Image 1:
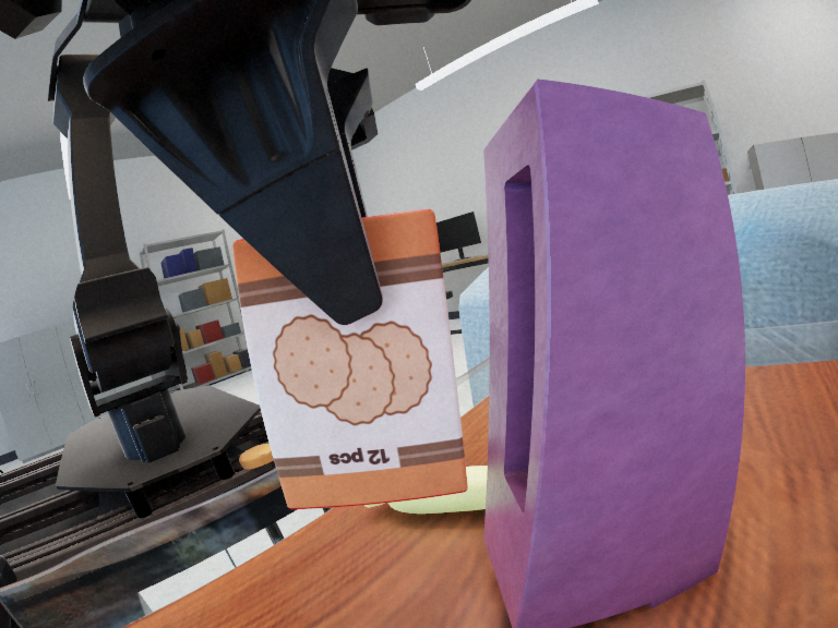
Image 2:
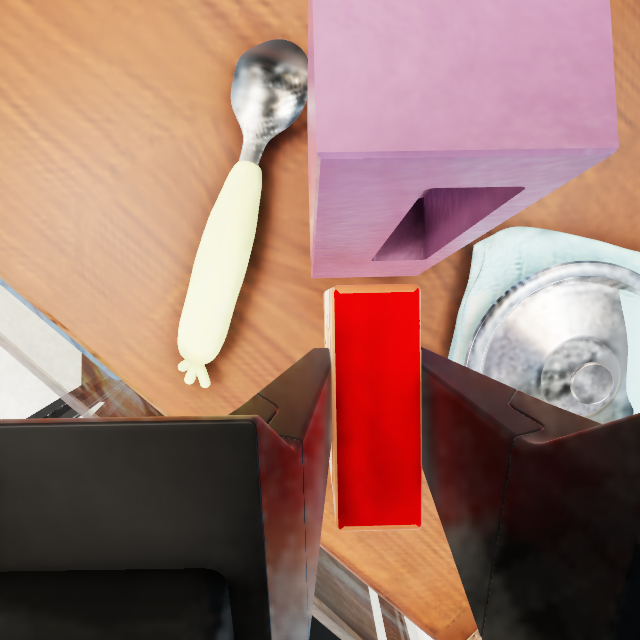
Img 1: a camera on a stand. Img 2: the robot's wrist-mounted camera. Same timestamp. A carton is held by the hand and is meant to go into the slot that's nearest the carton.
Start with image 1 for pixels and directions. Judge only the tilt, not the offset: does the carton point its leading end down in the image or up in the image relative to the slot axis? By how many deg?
6 degrees up

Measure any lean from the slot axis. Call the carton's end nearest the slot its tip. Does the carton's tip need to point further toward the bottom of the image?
Yes

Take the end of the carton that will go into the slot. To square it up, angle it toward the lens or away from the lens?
Away from the lens

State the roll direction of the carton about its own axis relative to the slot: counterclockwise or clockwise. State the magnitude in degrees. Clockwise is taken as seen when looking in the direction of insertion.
1 degree counterclockwise

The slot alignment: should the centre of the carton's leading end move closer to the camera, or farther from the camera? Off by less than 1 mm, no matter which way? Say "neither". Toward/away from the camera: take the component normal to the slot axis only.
closer

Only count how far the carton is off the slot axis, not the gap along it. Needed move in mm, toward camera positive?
18.1 mm
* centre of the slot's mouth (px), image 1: [519, 346]
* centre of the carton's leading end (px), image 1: [450, 355]
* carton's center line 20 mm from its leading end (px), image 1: [371, 365]
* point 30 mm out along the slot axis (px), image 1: [377, 353]
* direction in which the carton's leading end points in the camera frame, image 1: [0.99, -0.14, 0.03]
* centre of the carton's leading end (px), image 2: [358, 288]
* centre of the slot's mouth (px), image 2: [425, 235]
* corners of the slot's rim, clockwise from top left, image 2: [425, 188], [528, 186], [425, 259], [370, 261]
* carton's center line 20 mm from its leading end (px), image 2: [359, 361]
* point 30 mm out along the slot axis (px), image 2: [430, 350]
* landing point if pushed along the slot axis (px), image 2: [356, 240]
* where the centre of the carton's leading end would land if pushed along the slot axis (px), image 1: [499, 352]
